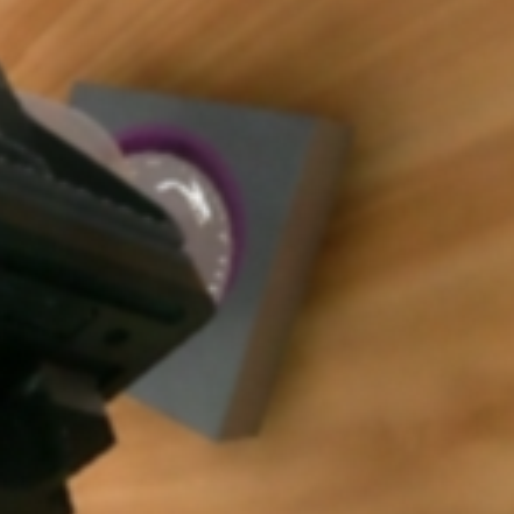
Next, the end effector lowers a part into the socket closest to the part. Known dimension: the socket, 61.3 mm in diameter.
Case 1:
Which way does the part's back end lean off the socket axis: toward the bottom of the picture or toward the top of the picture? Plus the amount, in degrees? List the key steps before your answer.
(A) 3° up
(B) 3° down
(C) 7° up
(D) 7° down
Leading end at [142, 252]
10 mm back along its center line: [119, 249]
If it were straight, that would be at [120, 250]
The difference has a component of 1.9 px toward the top of the picture
At about 3.57 px/mm, that's 1.9 / 3.57 = 0.5 mm
Its back end leans asin(0.5 / 10) = 3° that way, so its leading end points toward the bottom of the picture
Answer: A
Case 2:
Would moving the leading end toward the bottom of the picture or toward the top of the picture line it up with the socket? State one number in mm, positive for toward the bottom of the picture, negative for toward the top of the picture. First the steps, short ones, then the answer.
Leading end at [142, 252], socket at [140, 232]
Gap along the axis ≈ 15.2 mm
Pushed straight in, it lands at [173, 254]
Its miss has a component of 19.1 px toward the bottom of the picture
Scale that way ≈ 3.28 px/mm
Offset = 19.1 / 3.28 = 5.8 mm
Answer: -5.8
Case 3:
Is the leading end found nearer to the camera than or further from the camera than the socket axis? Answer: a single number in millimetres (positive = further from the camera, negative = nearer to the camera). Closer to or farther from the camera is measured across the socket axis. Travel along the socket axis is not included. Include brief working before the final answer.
Leading end at [142, 252], socket at [140, 232]
Gap along the axis ≈ 15.2 mm
Pushed straight in, it lands at [173, 254]
Its miss has a component of 35.3 px nearer to the camera
Scale that way ≈ 2.87 px/mm
Offset = 35.3 / 2.87 = 12.3 mm
Answer: -12.3
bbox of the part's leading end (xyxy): [67, 155, 234, 351]
